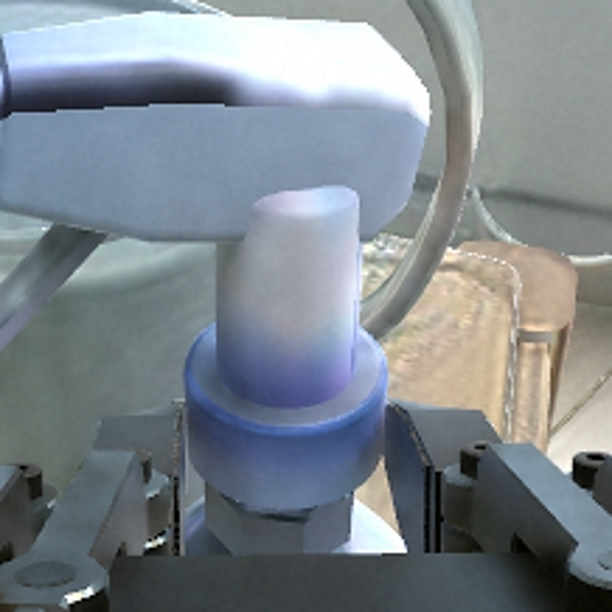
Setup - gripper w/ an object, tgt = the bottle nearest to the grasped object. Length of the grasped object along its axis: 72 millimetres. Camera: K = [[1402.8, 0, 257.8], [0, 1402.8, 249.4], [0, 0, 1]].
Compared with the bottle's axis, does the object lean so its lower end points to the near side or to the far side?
Near side

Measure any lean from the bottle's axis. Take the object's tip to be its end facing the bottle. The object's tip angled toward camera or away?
toward

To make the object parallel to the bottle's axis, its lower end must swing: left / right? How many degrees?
0°

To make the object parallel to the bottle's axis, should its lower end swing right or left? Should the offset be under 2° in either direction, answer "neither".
neither

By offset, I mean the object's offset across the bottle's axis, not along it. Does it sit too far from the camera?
No.

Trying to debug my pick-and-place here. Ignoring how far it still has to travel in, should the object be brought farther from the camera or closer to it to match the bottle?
Farther

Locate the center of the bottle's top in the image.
(282,463)

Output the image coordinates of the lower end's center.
(284,438)

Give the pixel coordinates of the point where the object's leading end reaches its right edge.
(383,441)

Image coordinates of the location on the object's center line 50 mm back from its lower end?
(290,178)

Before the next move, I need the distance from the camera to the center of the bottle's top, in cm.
24.1 cm

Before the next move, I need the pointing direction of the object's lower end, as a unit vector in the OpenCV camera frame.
[-0.01, 0.82, 0.57]

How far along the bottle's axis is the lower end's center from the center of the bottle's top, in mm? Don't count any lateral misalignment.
10.0 mm

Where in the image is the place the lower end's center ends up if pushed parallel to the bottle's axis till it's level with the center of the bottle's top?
(282,478)

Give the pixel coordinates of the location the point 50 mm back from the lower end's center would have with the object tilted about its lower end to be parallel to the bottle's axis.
(292,196)
